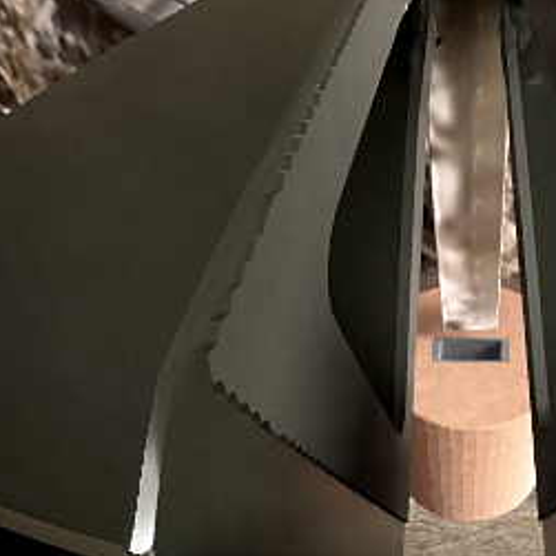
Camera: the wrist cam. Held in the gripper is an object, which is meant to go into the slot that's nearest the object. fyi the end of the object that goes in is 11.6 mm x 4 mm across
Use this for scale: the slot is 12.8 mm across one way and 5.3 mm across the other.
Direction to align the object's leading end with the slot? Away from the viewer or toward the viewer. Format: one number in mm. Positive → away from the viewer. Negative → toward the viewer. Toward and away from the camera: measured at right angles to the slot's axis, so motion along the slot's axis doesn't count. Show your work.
Leading end at [470, 323], slot at [470, 349]
Gap along the axis ≈ 7.0 mm
Pushed straight in, it lands at [469, 343]
Its miss has a component of 6.6 px away from the viewer
Scale that way ≈ 3.87 px/mm
Offset = 6.6 / 3.87 = 1.7 mm
Answer: -1.7
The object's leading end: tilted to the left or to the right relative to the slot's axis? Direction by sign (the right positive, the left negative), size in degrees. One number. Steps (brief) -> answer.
Leading end at [470, 323]
50 mm back along its center line: [466, 122]
If it were straight, that would be at [473, 123]
The difference has a component of 6.5 px to the left
At about 6.65 px/mm, that's 6.5 / 6.65 = 1.0 mm
Its rear end leans asin(1.0 / 50) = 1° that way, so its leading end points to the right
Answer: 1
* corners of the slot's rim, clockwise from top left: [439, 339], [502, 339], [502, 360], [438, 359]
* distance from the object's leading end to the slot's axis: 1.7 mm
